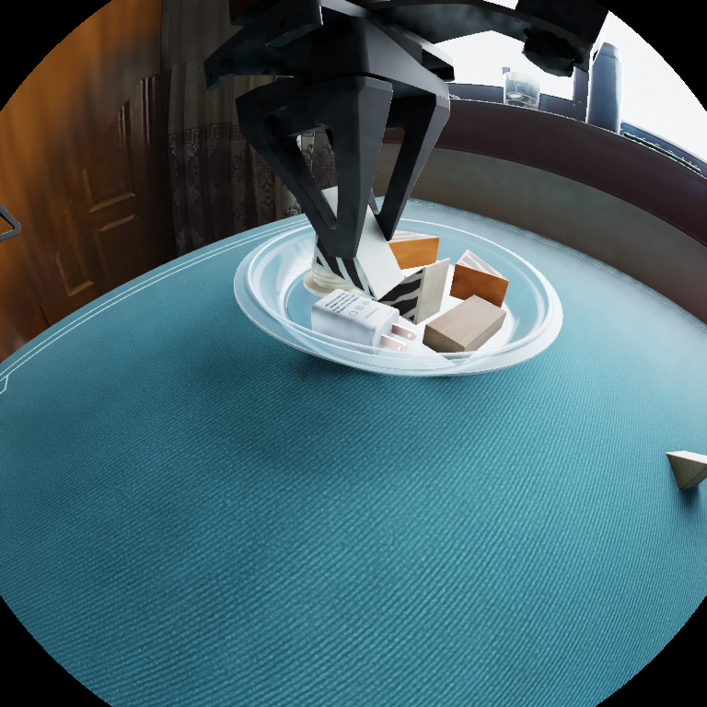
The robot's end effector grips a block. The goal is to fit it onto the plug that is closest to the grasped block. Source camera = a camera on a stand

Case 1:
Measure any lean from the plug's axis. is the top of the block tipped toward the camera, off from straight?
yes
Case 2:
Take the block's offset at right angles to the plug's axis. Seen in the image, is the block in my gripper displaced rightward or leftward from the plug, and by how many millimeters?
Rightward, 1.7 mm
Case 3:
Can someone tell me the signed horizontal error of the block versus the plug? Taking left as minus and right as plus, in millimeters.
+1.7 mm
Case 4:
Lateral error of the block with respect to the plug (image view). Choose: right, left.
Right
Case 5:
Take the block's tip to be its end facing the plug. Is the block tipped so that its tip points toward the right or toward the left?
Its tip points toward the left.
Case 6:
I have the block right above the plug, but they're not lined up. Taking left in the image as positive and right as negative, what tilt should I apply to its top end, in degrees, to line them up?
9°
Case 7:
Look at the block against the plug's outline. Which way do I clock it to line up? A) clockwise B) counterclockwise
B
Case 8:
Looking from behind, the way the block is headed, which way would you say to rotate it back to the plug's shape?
Counterclockwise.
